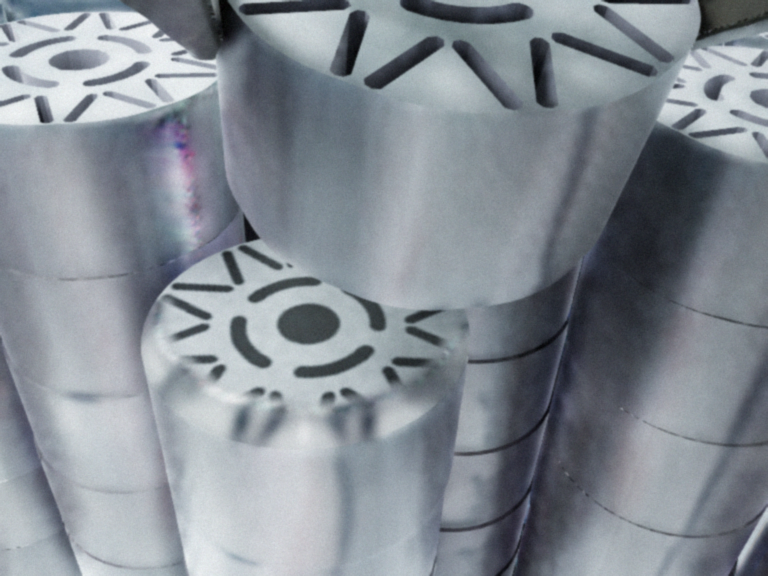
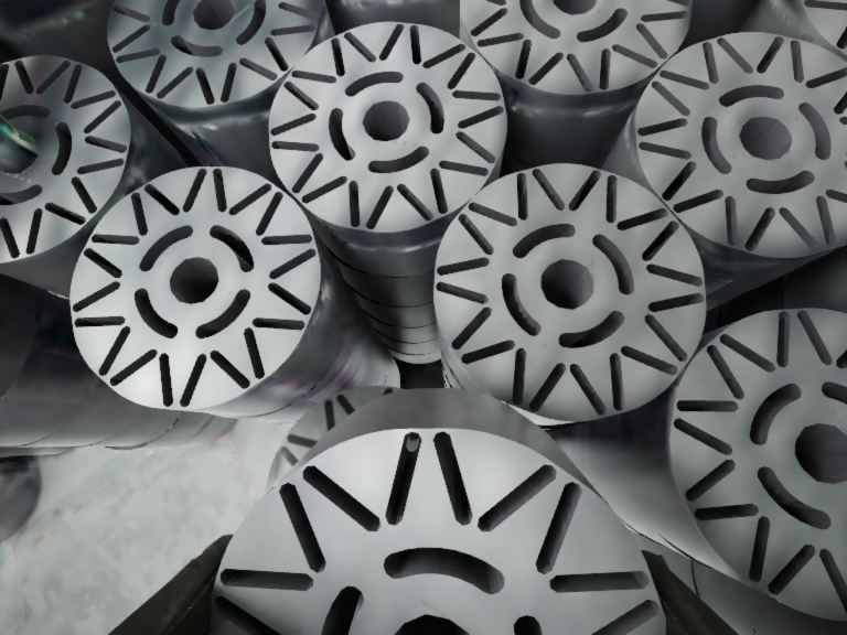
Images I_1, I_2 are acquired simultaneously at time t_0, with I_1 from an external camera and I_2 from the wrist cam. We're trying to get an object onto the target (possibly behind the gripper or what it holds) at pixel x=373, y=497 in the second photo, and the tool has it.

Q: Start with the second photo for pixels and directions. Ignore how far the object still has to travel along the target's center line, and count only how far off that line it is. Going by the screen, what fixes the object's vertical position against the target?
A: Bring it higher
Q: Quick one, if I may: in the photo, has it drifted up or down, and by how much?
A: Down, 4.7 mm
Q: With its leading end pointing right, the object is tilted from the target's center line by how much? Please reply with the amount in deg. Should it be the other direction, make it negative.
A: -1
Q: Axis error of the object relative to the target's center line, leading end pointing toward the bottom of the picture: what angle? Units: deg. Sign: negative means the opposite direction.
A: -14
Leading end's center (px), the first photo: [420, 156]
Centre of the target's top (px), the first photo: [308, 323]
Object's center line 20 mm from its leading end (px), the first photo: [436, 70]
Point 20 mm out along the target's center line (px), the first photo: [306, 252]
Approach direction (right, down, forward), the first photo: [-0.04, 0.79, 0.61]
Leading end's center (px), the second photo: [436, 540]
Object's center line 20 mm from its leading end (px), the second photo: [434, 587]
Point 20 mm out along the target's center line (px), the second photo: [363, 505]
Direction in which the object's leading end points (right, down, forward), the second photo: [0.05, -0.01, 1.00]
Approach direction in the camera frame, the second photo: [0.06, 0.24, 0.97]
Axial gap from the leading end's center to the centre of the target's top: 4.36 cm
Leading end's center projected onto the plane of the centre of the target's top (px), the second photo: [440, 512]
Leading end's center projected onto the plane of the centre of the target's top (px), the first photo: [407, 325]
